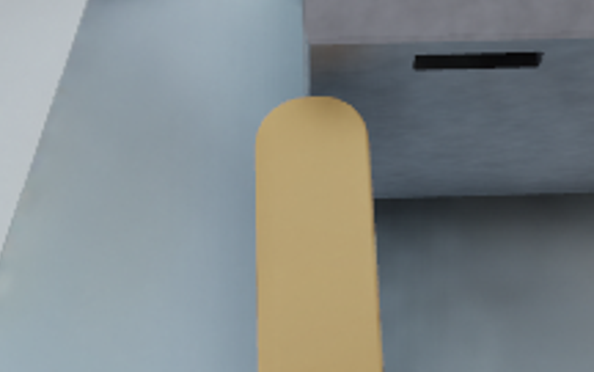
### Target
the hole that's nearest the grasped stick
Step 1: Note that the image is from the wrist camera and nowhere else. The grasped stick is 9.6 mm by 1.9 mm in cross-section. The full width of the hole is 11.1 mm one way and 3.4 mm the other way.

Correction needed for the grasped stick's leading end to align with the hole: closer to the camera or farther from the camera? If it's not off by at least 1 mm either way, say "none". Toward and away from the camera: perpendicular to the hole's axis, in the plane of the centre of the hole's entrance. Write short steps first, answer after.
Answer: Leading end at (310, 101), hole at (477, 61)
Gap along the axis ≈ 2.2 mm
Pushed straight in, it lands at (310, 77)
Its miss has a component of 7.3 px farther from the camera
Scale that way ≈ 4.52 px/mm
Offset = 7.3 / 4.52 = 1.6 mm
Answer: Closer
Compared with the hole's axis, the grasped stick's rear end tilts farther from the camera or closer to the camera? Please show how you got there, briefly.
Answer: Leading end at (310, 101)
10 mm back along its center line: (314, 210)
If it were straight, that would be at (314, 215)
The difference has a component of 4.1 px closer to the camera
At about 3.84 px/mm, that's 4.1 / 3.84 = 1.1 mm
Its rear end leans asin(1.1 / 10) = 6° that way, so its leading end points farther from the camera
Answer: Closer
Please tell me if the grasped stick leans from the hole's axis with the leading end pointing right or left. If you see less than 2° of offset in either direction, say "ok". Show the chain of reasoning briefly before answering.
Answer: Leading end at (310, 101)
10 mm back along its center line: (314, 210)
If it were straight, that would be at (314, 215)
The difference has a component of 1.7 px right
At about 12.08 px/mm, that's 1.7 / 12.08 = 0.1 mm
Its rear end leans asin(0.1 / 10) = 1° that way, so its leading end points left
Answer: ok
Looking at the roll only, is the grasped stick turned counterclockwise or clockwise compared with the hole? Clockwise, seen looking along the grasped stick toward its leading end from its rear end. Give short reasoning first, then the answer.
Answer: Across its leading end, its midline runs from (267, 104) to (354, 97)
Matched to the hole, that would run from (266, 102) to (354, 99)
So it's rolled about 7° counterclockwise
Answer: Counterclockwise
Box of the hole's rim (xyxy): [412, 51, 544, 70]
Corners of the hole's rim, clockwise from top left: (414, 55), (544, 51), (539, 67), (412, 70)
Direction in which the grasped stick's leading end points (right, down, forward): [-0.04, -0.79, 0.62]
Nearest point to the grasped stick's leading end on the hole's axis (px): (480, 84)
